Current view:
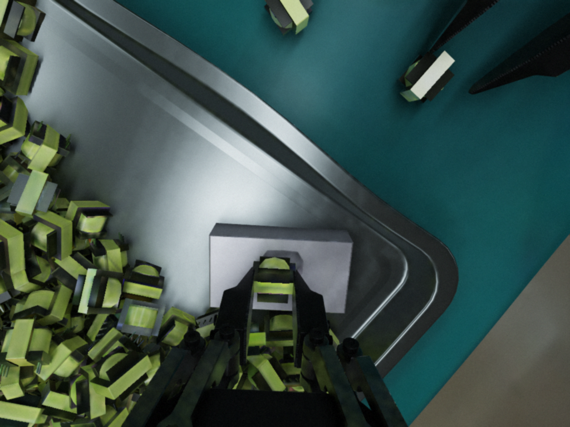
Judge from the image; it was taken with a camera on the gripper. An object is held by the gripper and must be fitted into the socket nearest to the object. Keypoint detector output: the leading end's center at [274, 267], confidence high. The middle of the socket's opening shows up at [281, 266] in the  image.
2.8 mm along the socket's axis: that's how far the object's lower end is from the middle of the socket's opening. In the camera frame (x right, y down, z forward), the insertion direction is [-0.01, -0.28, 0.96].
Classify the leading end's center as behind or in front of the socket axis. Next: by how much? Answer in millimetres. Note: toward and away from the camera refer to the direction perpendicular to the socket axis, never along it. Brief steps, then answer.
Leading end at [274, 267], socket at [281, 266]
Gap along the axis ≈ 2.8 mm
Pushed straight in, it lands at [274, 265]
Its miss has a component of 0.8 px toward the viewer
Scale that way ≈ 1.55 px/mm
Offset = 0.8 / 1.55 = 0.5 mm
So: 0.5 mm in front

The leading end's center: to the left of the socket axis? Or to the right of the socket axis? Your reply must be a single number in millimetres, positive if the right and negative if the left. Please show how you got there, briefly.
Leading end at [274, 267], socket at [281, 266]
Gap along the axis ≈ 2.8 mm
Pushed straight in, it lands at [274, 265]
Its miss has a component of 7.1 px to the left
Scale that way ≈ 1.7 px/mm
Offset = 7.1 / 1.7 = 4.2 mm
So: -4.2

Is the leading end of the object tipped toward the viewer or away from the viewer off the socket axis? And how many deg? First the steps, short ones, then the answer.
If it were straight, the object would be seen about 25° from end-on
It's seen about 36° from end-on
Its back end leans 36 - 25 = 11° away from the viewer, so its leading end points toward the viewer
So: 11° toward
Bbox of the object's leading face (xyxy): [253, 260, 295, 273]
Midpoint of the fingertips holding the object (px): [274, 270]
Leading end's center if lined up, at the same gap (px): [281, 268]
